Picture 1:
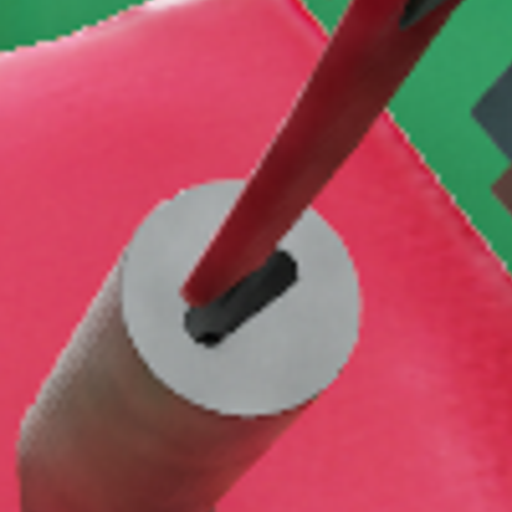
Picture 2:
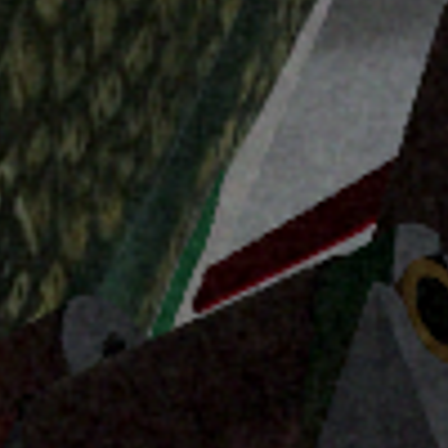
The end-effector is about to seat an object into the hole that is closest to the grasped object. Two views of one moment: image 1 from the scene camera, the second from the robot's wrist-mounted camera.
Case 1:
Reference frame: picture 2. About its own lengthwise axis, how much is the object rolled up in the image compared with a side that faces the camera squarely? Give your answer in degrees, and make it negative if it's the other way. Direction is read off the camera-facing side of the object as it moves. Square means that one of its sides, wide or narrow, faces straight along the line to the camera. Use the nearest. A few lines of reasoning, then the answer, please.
Across its leading end, its midline runs from (191, 288) to (203, 299)
Square to the camera, that would run from (193, 286) to (201, 302)
So it's rolled about 30° down in the image
Final answer: -30
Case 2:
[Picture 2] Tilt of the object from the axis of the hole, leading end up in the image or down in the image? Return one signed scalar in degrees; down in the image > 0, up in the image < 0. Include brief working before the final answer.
Leading end at (197, 294)
20 mm back along its center line: (352, 208)
If it were straight, that would be at (351, 209)
The difference has a component of 0.8 px up in the image
At about 10.36 px/mm, that's 0.8 / 10.36 = 0.1 mm
Its back end leans asin(0.1 / 20) = 0° that way
Final answer: 0
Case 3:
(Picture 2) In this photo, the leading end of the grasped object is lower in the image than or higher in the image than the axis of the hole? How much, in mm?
higher, 1.7 mm
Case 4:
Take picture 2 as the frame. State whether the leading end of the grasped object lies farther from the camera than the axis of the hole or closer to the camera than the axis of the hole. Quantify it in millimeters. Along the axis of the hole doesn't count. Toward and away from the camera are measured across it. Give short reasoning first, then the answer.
Picture 2: leading end at (197, 294), hole at (111, 359)
Picture 1: leading end at (219, 278), hole at (242, 297)
Let g be the gap along the axis, d the offset away from picture 2's camera, and s the offset downward in picture 2
s ≈ -1.7 mm
In picture 2 it looks 10.8 mm out along the axis: 0.82 g + 0.58 d = 10.8
In picture 1 it looks 0.0 mm out along the axis: 0.36 g - 0.66 d + 0.66 s = 0.0
Solving: g = 10.4 mm, d = 4.0 mm
Final answer: farther, 4.0 mm
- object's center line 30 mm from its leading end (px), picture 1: (354, 88)
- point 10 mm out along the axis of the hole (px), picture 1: (281, 245)
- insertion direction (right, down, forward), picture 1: [-0.26, 0.24, 0.94]
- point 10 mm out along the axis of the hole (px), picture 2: (183, 320)
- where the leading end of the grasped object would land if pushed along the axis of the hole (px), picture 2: (122, 334)
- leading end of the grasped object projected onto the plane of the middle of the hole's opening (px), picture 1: (181, 330)
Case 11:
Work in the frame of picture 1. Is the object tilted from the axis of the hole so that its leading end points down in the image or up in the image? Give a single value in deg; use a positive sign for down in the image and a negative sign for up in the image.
0
